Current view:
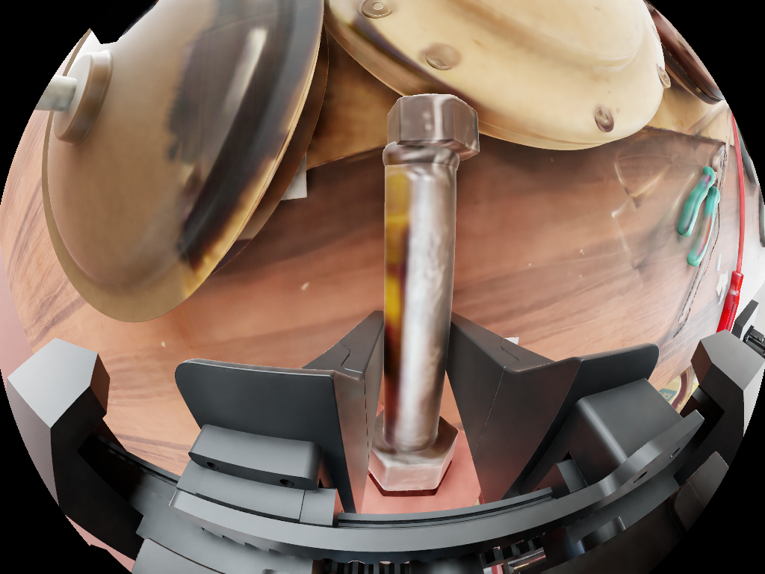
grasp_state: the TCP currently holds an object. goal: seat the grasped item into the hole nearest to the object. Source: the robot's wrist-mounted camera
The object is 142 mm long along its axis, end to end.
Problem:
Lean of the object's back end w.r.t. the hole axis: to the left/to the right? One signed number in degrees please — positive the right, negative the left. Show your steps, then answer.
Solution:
Leading end at (407,460)
50 mm back along its center line: (414,373)
If it were straight, that would be at (424,380)
The difference has a component of 11.6 px to the left
At about 2.72 px/mm, that's 11.6 / 2.72 = 4.3 mm
Its back end leans asin(4.3 / 50) = 5° that way, so its leading end points to the right
Answer: -5
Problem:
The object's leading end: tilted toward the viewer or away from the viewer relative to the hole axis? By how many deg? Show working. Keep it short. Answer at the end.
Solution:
If it were straight, the object would be seen about 36° from end-on
It's seen about 40° from end-on
Its back end leans 40 - 36 = 4° away from the viewer, so its leading end points toward the viewer
Answer: Toward, 4°
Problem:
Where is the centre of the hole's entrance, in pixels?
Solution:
(406,462)
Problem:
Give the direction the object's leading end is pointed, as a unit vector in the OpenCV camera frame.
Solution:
[0.00, 0.97, 0.23]
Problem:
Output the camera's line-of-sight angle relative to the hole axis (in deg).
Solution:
35°
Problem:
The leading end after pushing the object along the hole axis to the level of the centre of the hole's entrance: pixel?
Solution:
(407,462)
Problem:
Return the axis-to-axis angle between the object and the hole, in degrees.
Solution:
6°
